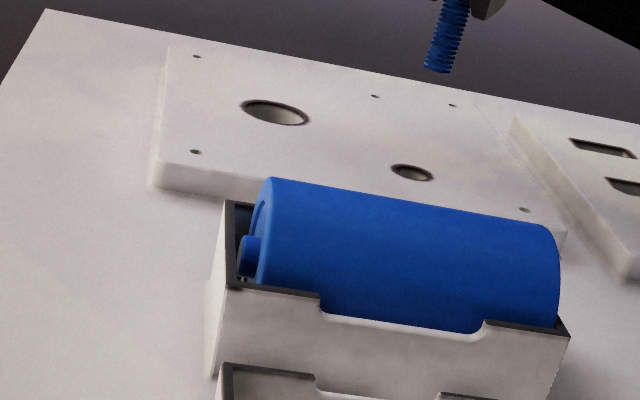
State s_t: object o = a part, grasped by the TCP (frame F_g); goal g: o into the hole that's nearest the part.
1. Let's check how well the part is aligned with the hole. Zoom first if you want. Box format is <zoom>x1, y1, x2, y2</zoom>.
<zoom>330, 20, 630, 320</zoom>
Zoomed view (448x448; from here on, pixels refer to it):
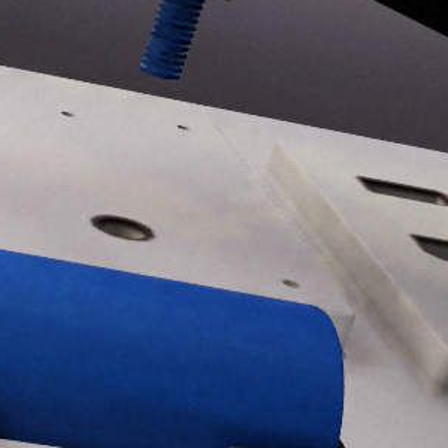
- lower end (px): (158, 74)
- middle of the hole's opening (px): (122, 227)
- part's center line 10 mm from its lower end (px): (175, 21)
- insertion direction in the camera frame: [-0.22, 0.90, 0.37]
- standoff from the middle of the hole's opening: 0.0307 m
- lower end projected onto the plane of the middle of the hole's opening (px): (115, 230)
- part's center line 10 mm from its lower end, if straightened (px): (173, 21)
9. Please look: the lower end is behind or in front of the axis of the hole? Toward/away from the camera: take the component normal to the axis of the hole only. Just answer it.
in front
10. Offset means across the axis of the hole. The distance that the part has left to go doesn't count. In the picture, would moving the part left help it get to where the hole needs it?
No
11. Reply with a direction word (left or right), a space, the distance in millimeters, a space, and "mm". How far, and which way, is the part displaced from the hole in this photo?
left 1.2 mm
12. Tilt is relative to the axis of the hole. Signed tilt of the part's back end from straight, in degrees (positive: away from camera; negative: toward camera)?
+6°
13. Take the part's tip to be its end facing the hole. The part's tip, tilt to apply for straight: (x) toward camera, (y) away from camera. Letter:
y
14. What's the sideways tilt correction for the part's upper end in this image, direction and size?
Left, 2°
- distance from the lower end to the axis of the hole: 0.0029 m
